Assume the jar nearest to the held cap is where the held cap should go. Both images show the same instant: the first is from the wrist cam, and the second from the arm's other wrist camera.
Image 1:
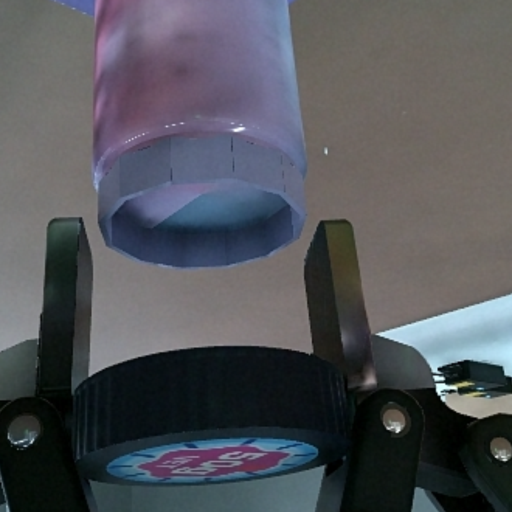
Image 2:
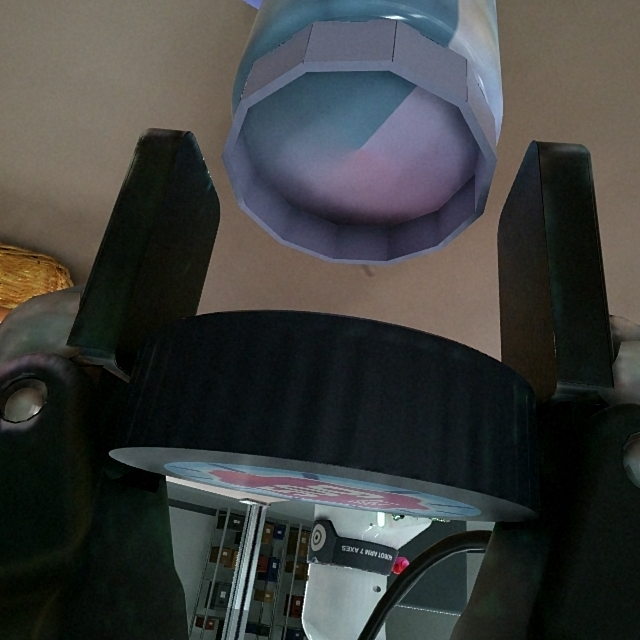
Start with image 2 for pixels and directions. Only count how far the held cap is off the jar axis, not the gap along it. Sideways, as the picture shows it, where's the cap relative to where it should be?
Too far right

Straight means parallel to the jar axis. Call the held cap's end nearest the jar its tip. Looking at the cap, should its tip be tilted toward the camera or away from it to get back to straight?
away

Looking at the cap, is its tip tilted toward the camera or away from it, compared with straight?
toward

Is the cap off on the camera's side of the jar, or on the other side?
the other side

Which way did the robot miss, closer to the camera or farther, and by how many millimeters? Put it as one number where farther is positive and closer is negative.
+2.8 mm
